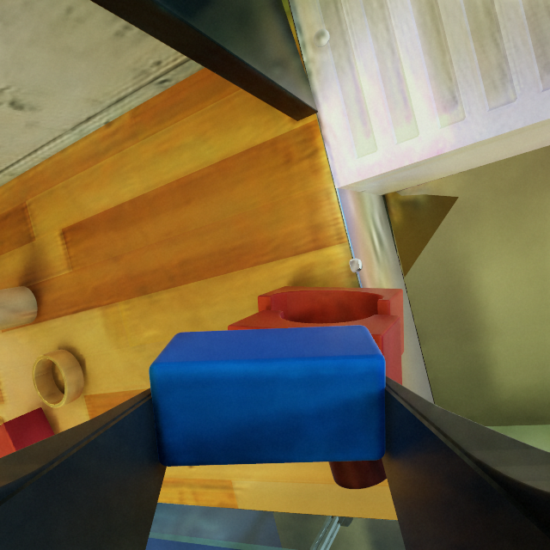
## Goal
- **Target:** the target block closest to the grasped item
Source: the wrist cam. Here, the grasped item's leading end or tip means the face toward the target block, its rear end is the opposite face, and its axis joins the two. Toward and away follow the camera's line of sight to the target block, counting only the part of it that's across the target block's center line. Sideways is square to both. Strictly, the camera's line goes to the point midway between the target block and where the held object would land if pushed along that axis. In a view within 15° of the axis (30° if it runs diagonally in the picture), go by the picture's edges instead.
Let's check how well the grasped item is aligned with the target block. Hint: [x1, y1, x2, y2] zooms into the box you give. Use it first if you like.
[160, 210, 460, 510]
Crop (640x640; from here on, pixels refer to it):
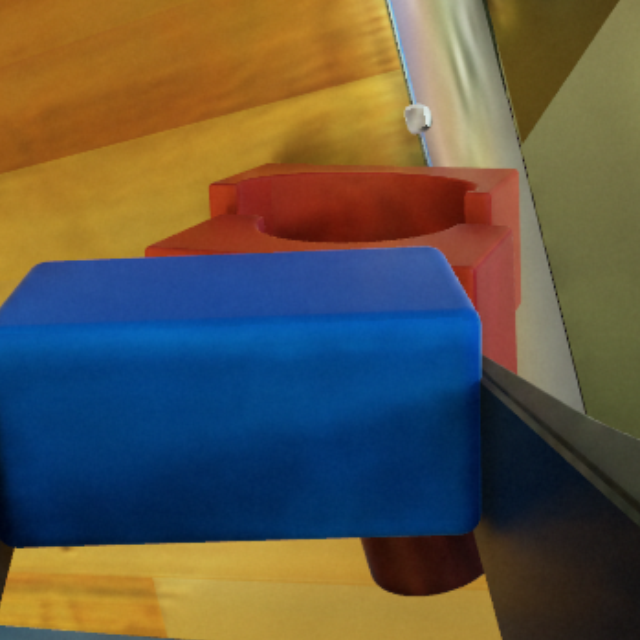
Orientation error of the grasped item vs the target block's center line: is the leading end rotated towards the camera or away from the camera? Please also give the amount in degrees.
Away, 19°
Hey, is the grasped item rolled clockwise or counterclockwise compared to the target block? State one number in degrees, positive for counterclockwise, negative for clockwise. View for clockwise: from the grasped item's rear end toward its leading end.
-2
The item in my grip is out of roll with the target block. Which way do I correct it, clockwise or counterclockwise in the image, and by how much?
Counterclockwise, by 2°.
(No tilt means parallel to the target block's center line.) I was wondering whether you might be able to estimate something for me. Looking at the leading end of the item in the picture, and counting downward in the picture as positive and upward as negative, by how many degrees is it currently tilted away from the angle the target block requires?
-19°
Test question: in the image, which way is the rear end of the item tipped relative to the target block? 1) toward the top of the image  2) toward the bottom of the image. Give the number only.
2
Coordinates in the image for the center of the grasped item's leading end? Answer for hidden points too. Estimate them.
[240, 342]
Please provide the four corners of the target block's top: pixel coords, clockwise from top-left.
[140, 245], [475, 267], [481, 458], [152, 403]
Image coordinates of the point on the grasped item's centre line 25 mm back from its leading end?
[234, 425]
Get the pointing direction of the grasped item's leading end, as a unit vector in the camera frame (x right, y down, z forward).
[0.02, -0.18, 0.98]
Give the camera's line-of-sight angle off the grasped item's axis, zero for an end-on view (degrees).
24°
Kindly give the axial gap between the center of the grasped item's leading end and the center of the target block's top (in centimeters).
1.65 cm
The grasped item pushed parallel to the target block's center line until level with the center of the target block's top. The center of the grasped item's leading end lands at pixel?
[286, 309]
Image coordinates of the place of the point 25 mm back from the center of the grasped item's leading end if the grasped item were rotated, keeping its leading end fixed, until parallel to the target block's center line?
[148, 407]
